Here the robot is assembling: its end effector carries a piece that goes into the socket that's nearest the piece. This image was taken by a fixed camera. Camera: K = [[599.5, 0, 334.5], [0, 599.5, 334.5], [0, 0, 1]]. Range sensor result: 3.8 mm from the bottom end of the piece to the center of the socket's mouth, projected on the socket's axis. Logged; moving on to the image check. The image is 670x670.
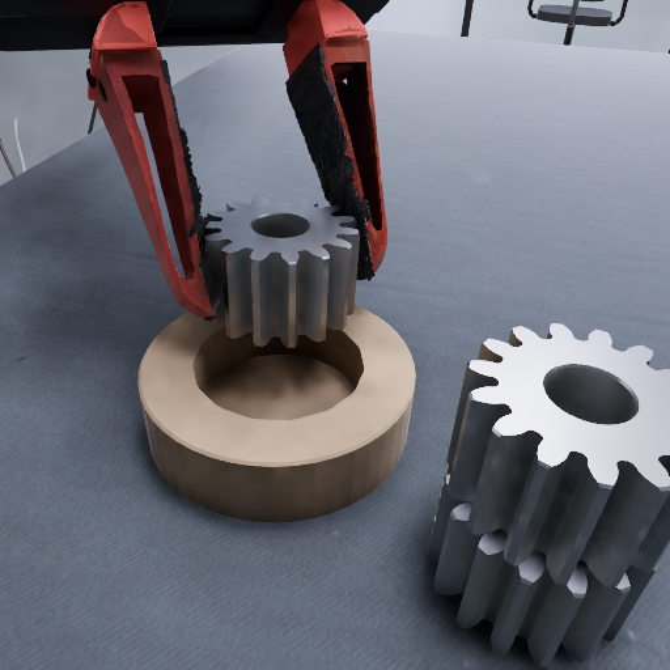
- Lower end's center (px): [280, 305]
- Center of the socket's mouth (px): [279, 360]
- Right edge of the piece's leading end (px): [353, 305]
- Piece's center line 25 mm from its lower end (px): [280, 225]
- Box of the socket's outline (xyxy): [193, 313, 362, 419]
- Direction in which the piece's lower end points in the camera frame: [-0.05, 0.82, 0.57]
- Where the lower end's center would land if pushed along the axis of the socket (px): [280, 316]
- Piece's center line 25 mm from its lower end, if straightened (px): [279, 226]
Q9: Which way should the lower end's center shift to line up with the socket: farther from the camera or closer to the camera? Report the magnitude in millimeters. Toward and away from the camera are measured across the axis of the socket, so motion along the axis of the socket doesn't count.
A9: Closer, 20.8 mm
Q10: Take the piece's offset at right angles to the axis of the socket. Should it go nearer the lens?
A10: Yes
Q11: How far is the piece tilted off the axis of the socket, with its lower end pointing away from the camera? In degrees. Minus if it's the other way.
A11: -1
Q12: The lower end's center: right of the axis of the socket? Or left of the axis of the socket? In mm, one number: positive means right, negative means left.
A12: 0.6
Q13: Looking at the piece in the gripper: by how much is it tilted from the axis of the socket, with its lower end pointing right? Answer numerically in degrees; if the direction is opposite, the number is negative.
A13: -1
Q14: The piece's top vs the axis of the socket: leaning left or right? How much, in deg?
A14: Right, 1 degree
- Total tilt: 1 degree
